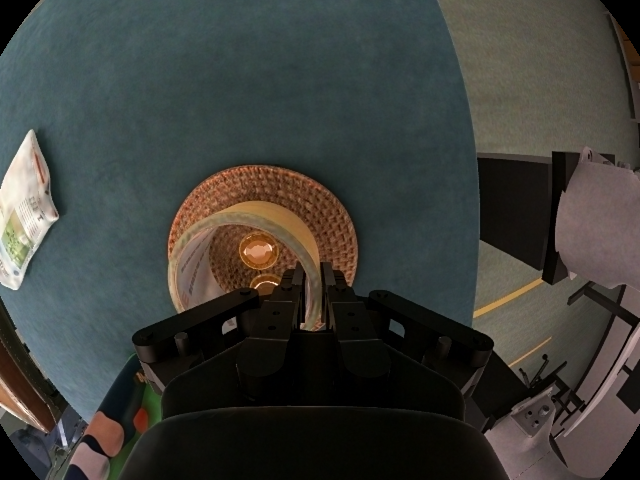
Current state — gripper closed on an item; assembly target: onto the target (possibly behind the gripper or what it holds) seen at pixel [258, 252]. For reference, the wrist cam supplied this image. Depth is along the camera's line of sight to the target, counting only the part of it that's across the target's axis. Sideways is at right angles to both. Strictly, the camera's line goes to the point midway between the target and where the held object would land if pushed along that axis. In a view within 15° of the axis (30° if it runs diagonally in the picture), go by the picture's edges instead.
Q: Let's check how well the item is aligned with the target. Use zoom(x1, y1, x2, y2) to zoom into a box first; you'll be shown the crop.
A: zoom(150, 190, 340, 380)
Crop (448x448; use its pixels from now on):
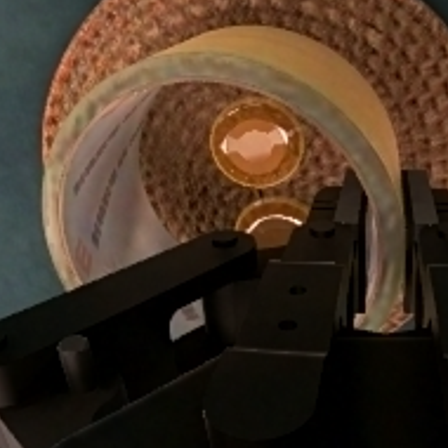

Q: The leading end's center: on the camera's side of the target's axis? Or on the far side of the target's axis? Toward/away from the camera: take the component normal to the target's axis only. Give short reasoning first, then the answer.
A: Leading end at [254, 170], target at [255, 147]
Gap along the axis ≈ 5.0 mm
Pushed straight on, it lands at [256, 164]
Its miss has a component of 15.4 px away from the camera
Scale that way ≈ 2.93 px/mm
Offset = 15.4 / 2.93 = 5.3 mm
Answer: far side

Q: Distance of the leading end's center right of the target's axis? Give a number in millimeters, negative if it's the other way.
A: 2.1

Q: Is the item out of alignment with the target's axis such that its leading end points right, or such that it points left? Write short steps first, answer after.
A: Leading end at [254, 170]
30 mm back along its center line: [232, 208]
If it were straight, that would be at [241, 213]
The difference has a component of 10.0 px left
At about 3.78 px/mm, that's 10.0 / 3.78 = 2.6 mm
Its rear end leans asin(2.6 / 30) = 5° that way, so its leading end points right
Answer: right
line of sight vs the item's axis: 23°
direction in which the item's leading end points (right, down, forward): [-0.03, -0.26, 0.97]
